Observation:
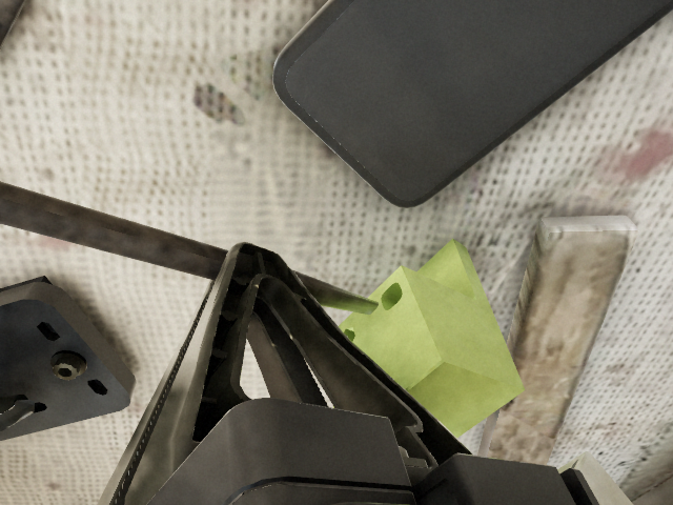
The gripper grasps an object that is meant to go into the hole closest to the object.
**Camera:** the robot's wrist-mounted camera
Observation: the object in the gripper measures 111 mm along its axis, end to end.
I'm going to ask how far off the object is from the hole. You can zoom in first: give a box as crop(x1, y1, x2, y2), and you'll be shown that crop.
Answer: crop(280, 250, 420, 390)
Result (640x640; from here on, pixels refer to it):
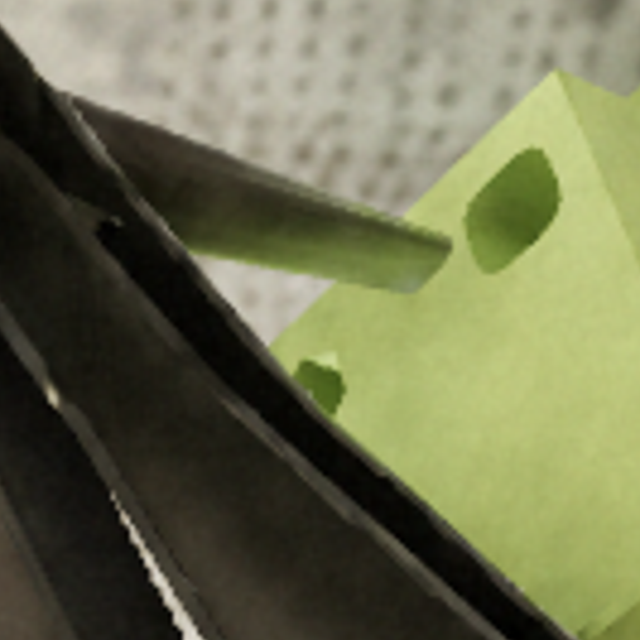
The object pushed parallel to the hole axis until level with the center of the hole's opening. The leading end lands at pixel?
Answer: [455, 276]
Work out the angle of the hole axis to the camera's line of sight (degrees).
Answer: 49.0
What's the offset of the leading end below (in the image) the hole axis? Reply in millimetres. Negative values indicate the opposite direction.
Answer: 5.5
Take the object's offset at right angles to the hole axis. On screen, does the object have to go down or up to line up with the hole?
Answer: Up
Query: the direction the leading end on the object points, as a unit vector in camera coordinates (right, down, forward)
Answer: [0.79, 0.27, 0.55]
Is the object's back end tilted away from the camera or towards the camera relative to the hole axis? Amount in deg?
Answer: 0.5 degrees away
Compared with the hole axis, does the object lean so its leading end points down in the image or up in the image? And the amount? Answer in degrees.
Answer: 4.3 degrees up
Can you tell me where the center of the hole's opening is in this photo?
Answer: [511, 210]
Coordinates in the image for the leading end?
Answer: [429, 265]
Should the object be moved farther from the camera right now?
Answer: No
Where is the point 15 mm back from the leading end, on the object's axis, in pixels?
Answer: [252, 216]
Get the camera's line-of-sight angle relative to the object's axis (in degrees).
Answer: 51.0
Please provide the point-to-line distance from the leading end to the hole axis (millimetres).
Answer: 6.2
